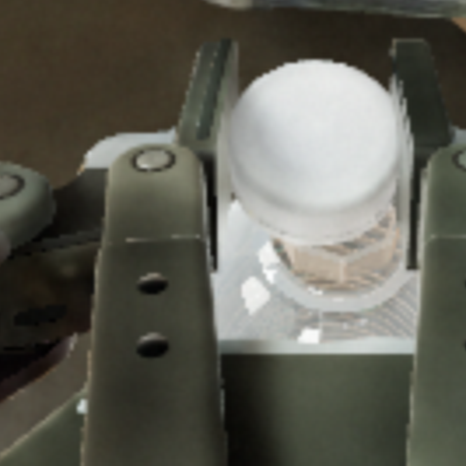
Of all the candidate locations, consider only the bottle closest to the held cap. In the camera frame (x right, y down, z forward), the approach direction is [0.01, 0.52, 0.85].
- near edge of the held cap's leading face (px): (313, 246)
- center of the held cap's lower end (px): (315, 168)
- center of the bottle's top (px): (339, 201)
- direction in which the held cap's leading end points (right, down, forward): [-0.01, 0.53, 0.85]
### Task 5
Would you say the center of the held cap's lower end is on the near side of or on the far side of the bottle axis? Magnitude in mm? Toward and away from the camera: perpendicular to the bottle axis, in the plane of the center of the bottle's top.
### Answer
far side, 2.3 mm
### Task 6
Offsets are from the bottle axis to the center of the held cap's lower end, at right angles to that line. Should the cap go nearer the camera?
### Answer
Yes
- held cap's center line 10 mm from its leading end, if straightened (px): (314, 138)
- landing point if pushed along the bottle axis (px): (315, 189)
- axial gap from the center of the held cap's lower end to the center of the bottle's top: 7.9 mm
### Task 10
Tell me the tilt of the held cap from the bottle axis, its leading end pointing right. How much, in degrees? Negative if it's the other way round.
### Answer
-1
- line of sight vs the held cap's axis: 29 degrees
